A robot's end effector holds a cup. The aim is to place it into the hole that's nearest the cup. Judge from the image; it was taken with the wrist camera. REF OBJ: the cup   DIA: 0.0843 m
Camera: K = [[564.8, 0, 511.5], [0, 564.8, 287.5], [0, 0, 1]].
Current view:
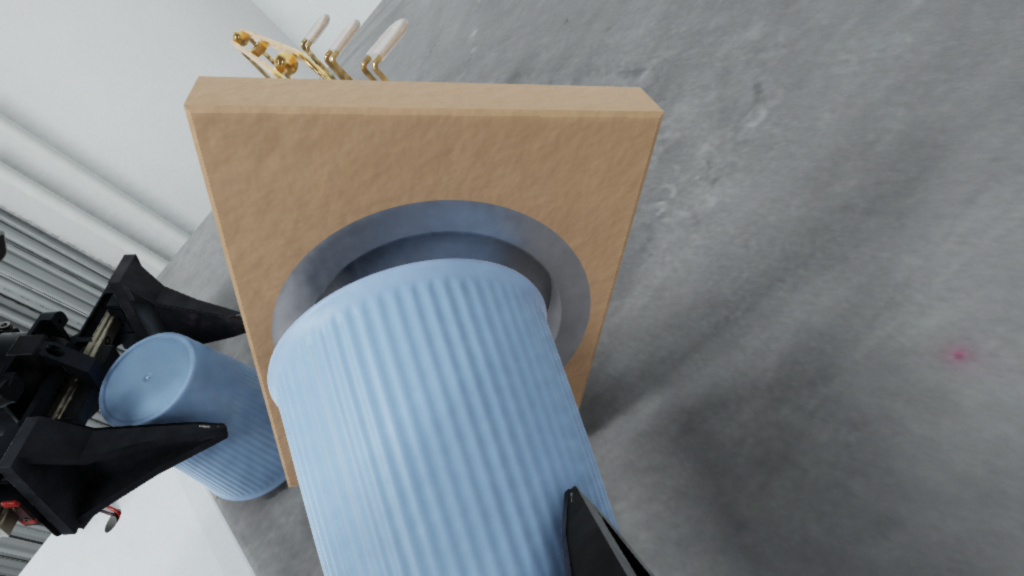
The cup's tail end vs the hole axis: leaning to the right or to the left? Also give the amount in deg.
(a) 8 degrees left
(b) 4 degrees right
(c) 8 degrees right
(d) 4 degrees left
c
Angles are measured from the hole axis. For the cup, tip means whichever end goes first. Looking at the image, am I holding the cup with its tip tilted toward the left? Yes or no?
Yes
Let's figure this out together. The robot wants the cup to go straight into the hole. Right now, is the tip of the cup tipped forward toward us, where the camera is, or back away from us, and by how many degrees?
Forward toward us, 10 degrees.
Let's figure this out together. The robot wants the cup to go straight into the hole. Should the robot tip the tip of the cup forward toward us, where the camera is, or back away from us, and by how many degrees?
Back away from us, 10 degrees.
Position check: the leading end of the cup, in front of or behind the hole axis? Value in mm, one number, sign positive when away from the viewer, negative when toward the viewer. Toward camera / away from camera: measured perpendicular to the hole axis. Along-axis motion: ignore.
-13.0
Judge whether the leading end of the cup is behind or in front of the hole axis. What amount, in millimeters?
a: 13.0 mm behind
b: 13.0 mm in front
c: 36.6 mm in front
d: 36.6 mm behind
b
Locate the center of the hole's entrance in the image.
(440, 334)
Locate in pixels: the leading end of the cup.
(416, 355)
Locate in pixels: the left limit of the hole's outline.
(311, 355)
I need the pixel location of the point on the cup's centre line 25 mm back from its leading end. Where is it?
(439, 427)
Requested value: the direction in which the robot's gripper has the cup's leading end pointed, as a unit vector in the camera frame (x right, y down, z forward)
[-0.35, -0.73, 0.58]
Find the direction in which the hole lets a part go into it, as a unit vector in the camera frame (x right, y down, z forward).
[-0.21, -0.64, 0.74]
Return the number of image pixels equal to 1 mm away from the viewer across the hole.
2.0
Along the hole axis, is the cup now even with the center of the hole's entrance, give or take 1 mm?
no
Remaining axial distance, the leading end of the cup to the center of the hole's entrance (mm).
19.9 mm
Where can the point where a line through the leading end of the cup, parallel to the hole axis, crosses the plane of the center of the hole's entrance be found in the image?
(411, 311)
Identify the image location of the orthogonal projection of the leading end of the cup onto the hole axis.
(448, 378)
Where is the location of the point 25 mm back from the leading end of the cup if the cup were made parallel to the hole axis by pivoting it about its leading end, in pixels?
(425, 422)
